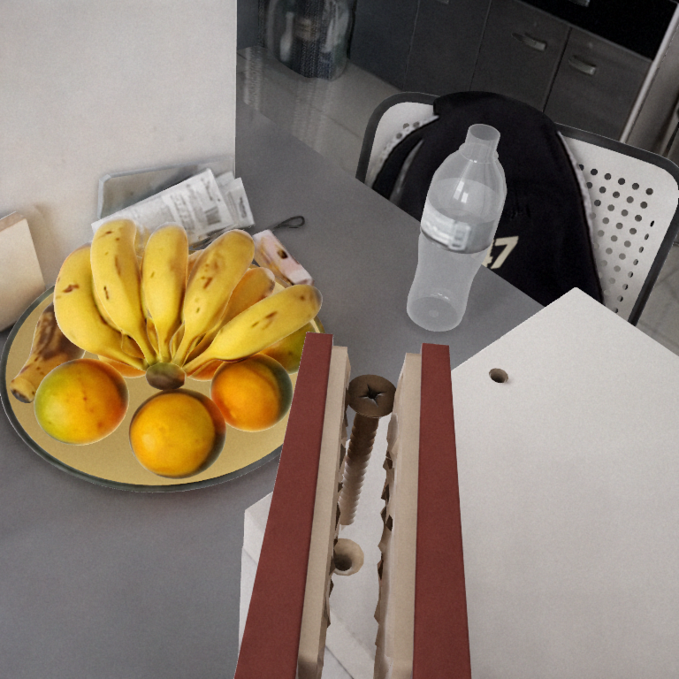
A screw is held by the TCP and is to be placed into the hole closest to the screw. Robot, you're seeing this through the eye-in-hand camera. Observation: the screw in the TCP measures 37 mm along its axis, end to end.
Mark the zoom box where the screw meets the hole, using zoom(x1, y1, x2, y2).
zoom(270, 410, 490, 630)
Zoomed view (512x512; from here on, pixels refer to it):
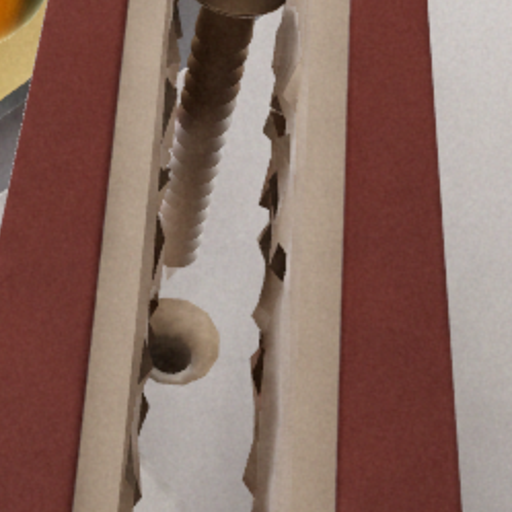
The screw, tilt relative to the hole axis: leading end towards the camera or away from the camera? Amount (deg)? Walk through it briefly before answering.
If it were straight, the screw would be seen about 30° from end-on
It's seen about 30° from end-on
Its tail end leans 30 - 30 = 0°
So: 0°
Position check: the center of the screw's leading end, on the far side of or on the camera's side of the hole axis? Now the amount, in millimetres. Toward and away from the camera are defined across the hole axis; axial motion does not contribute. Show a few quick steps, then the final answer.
Leading end at (167, 280), hole at (172, 340)
Gap along the axis ≈ 14.8 mm
Pushed straight in, it lands at (146, 375)
Its miss has a component of 39.9 px towards the camera
Scale that way ≈ 11.51 px/mm
Offset = 39.9 / 11.51 = 3.5 mm
So: camera's side, 3.5 mm
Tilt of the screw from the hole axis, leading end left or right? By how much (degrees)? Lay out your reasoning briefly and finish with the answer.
Leading end at (167, 280)
30 mm back along its center line: (223, 31)
If it were straight, that would be at (223, 29)
The difference has a component of 0.8 px right
At about 16.48 px/mm, that's 0.8 / 16.48 = 0.0 mm
Its tail end leans asin(0.0 / 30) = 0° that way
So: 0°
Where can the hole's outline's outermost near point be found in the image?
(164, 377)
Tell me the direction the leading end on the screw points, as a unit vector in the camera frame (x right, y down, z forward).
[-0.11, 0.69, 0.72]
